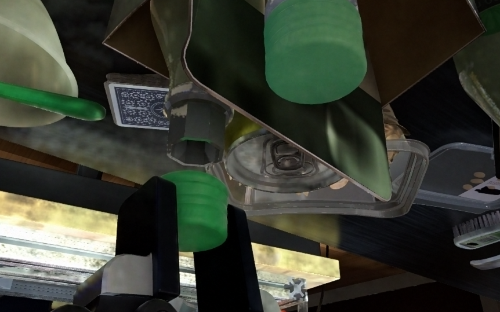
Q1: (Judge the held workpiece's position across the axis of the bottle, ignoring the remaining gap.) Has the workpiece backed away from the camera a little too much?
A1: Yes
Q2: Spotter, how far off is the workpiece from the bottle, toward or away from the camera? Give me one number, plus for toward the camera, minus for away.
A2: -2 mm
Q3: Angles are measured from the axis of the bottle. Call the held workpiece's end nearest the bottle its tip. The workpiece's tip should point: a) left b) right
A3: b
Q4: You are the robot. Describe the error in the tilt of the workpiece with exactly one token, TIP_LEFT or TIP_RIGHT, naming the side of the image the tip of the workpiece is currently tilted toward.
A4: TIP_LEFT
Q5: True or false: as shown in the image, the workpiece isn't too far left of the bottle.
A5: False
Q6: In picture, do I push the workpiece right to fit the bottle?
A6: Yes
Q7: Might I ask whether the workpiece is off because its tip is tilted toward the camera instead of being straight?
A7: No
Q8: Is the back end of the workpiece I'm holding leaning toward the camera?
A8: Yes.
